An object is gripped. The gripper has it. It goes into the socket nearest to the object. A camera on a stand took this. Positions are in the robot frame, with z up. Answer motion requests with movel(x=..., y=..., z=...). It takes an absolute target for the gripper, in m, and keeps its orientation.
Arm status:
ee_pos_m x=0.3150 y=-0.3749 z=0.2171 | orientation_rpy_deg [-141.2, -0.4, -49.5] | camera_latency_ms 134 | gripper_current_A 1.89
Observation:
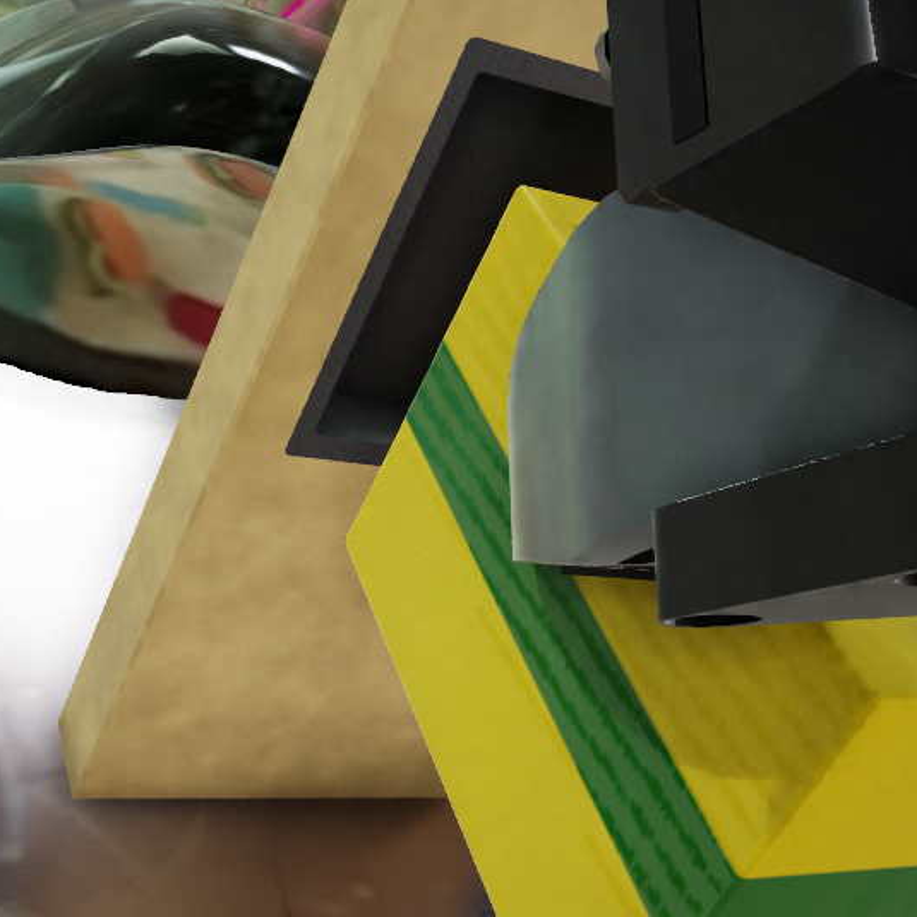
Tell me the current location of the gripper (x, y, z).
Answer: x=0.3150 y=-0.3749 z=0.2171
